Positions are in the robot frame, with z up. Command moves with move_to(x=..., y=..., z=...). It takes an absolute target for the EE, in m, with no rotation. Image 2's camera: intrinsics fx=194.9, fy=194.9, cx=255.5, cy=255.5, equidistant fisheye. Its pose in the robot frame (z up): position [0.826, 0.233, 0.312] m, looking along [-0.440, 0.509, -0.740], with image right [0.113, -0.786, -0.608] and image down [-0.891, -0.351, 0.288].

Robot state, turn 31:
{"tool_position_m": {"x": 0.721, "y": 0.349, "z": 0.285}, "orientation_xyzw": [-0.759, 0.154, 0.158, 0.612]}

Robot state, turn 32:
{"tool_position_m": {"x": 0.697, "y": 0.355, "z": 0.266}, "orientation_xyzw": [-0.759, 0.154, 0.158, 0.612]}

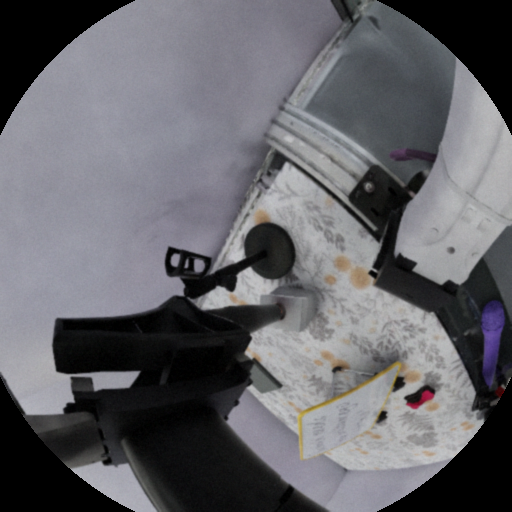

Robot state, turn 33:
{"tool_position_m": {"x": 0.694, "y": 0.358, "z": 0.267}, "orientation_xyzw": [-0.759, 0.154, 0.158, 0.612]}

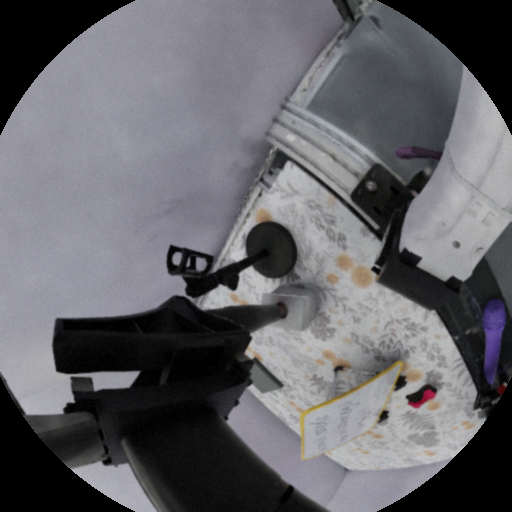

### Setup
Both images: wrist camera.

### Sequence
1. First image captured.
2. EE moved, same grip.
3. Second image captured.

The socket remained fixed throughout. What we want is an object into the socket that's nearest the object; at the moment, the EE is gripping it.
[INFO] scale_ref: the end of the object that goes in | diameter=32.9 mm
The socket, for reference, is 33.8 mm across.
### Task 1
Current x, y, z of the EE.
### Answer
{"x": 0.694, "y": 0.358, "z": 0.267}
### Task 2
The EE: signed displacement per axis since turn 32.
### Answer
{"x": -0.003, "y": 0.003, "z": 0.001}
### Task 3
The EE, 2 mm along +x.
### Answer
move_to(x=0.696, y=0.358, z=0.267)
